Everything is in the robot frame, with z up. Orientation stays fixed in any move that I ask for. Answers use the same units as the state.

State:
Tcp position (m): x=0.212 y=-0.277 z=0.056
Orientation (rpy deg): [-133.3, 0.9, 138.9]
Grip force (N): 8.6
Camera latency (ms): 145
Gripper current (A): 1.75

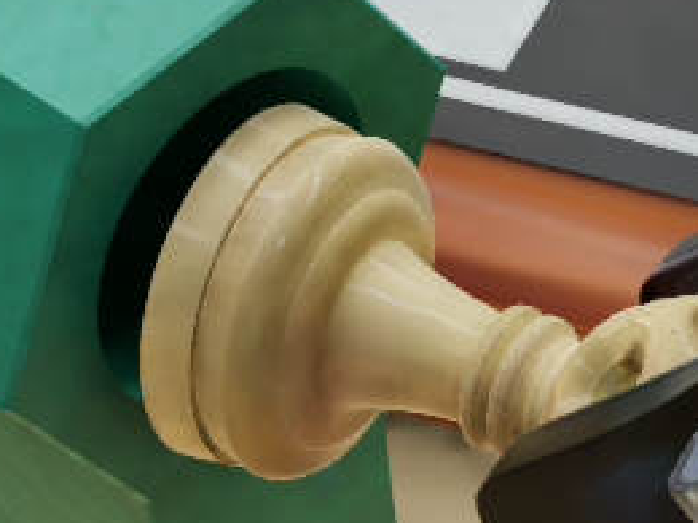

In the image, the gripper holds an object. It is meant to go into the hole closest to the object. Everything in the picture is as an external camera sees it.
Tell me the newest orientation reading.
[-133.3, 0.9, 138.9]

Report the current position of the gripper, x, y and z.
x=0.212 y=-0.277 z=0.056
